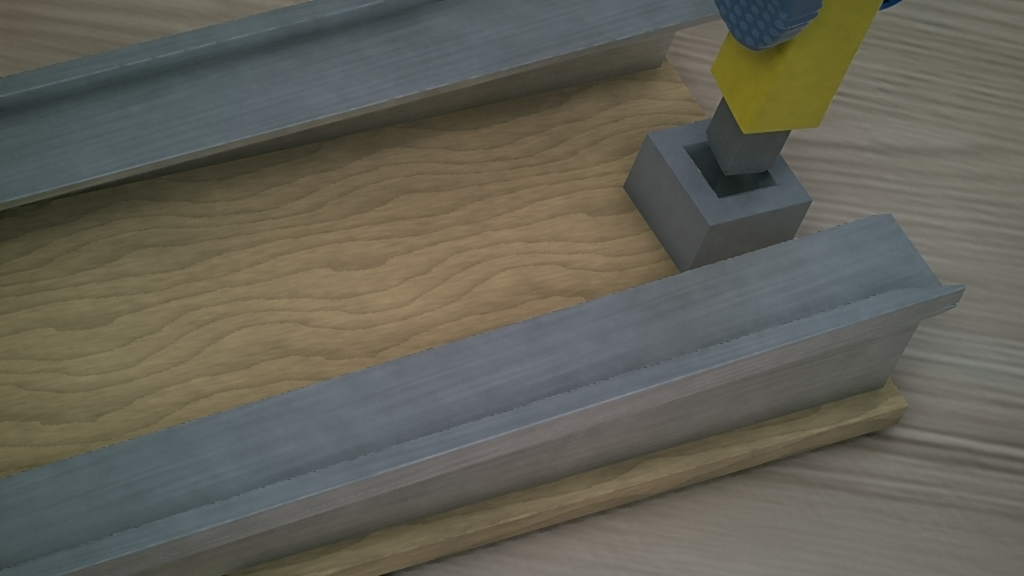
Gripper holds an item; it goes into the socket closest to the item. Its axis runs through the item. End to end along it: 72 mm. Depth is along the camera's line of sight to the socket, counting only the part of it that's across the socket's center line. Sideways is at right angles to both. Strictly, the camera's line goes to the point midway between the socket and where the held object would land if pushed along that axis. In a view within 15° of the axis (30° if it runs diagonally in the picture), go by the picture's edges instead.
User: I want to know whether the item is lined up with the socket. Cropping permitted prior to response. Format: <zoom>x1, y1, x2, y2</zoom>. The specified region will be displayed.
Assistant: <zoom>610, 10, 850, 250</zoom>
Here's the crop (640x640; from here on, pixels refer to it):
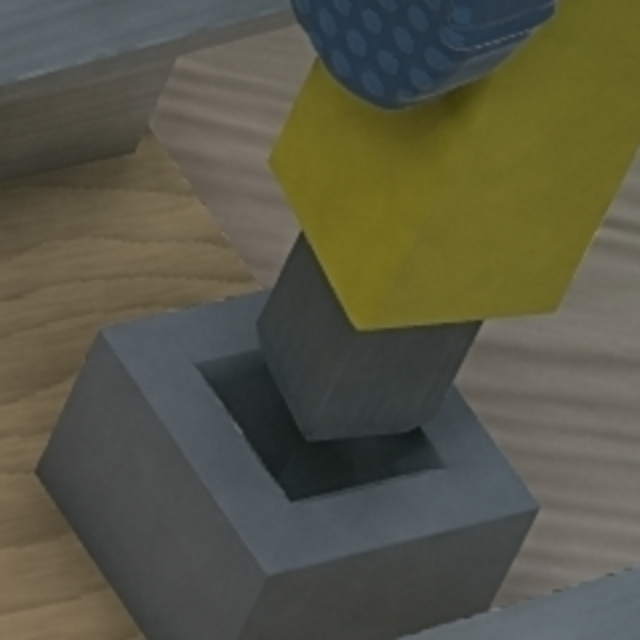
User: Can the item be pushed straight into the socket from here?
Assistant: Not yet. Roll the item 8.2° counterclockwise, as seen from its rear end. Then slide it straight in.
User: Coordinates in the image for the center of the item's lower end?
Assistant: (334,394)
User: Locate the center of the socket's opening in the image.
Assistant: (320,416)
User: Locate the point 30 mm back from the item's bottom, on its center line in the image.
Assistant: (457,143)
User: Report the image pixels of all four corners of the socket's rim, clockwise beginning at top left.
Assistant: (200,367), (348,332), (440,465), (292,501)
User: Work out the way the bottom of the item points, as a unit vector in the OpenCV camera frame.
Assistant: [-0.28, 0.64, 0.71]
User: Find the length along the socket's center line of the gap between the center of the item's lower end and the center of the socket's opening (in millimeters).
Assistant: 2.8 mm
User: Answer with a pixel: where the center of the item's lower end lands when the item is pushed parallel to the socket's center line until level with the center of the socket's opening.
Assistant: (323,417)
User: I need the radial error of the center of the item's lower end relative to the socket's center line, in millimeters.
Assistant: 0.2 mm
